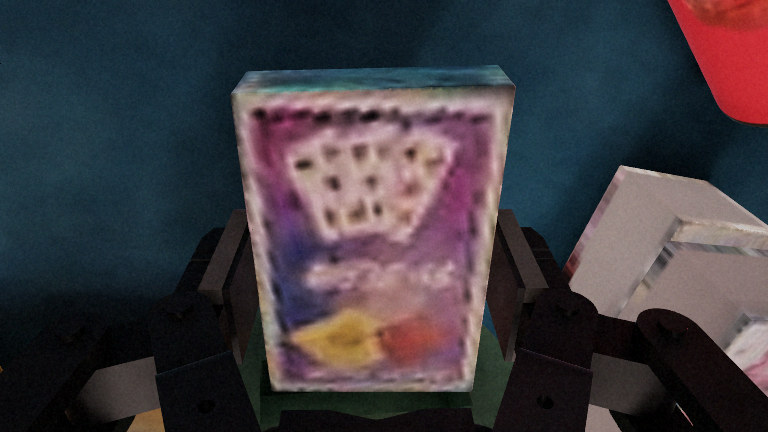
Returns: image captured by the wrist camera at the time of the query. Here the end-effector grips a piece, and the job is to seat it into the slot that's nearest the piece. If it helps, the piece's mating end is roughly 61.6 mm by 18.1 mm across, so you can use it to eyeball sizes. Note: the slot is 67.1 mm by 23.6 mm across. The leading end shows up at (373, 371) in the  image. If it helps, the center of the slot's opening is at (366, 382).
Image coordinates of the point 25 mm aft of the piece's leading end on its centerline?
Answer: (373, 311)
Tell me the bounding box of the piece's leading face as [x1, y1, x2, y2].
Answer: [272, 350, 473, 395]
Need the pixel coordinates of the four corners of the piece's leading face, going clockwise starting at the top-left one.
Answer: (281, 352), (464, 350), (473, 393), (272, 395)
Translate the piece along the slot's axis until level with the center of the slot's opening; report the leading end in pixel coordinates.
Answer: (371, 382)
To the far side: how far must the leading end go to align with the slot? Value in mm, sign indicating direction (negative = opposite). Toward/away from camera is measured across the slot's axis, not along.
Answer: -0.4
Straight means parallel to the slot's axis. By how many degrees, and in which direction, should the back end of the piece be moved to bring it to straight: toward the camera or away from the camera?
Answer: 3°, toward the camera
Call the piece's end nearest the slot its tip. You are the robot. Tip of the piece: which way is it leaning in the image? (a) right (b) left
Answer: a
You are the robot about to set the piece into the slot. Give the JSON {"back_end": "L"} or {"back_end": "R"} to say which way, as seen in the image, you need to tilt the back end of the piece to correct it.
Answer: {"back_end": "R"}
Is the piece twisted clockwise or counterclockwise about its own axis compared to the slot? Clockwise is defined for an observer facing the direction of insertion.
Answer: clockwise
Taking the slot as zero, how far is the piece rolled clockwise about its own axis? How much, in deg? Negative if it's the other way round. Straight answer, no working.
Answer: 10
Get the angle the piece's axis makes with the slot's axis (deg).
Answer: 8
